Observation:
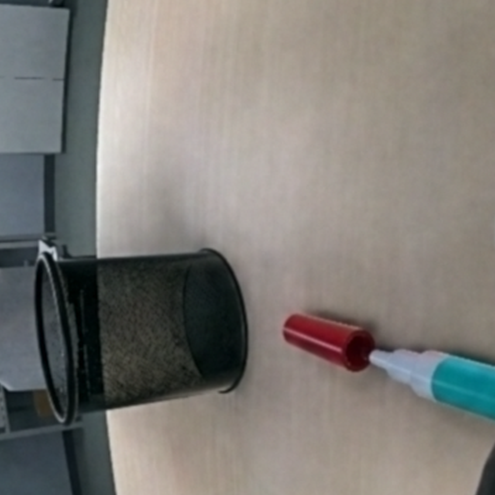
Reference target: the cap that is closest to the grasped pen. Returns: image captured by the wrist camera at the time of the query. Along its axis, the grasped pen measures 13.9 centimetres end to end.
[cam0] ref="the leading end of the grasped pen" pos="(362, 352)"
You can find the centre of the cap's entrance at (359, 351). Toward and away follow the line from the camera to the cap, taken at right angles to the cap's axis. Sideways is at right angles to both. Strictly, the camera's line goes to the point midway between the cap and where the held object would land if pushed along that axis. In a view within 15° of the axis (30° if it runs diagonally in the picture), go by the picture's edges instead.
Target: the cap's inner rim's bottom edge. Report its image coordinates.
(353, 366)

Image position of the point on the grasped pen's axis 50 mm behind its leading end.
(462, 384)

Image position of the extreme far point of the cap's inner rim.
(370, 355)

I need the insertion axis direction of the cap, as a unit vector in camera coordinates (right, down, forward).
[-0.68, -0.08, 0.73]

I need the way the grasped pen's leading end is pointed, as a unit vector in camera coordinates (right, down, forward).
[-0.67, -0.07, 0.74]

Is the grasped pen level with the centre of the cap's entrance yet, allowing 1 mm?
Yes

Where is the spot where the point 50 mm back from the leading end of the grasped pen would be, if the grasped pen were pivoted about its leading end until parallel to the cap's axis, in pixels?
(462, 385)

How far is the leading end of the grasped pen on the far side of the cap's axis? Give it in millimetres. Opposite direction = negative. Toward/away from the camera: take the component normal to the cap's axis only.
1.9

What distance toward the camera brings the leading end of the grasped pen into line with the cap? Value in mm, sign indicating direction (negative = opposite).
1.9

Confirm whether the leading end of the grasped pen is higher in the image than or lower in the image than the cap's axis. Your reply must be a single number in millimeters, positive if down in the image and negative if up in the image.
0.2
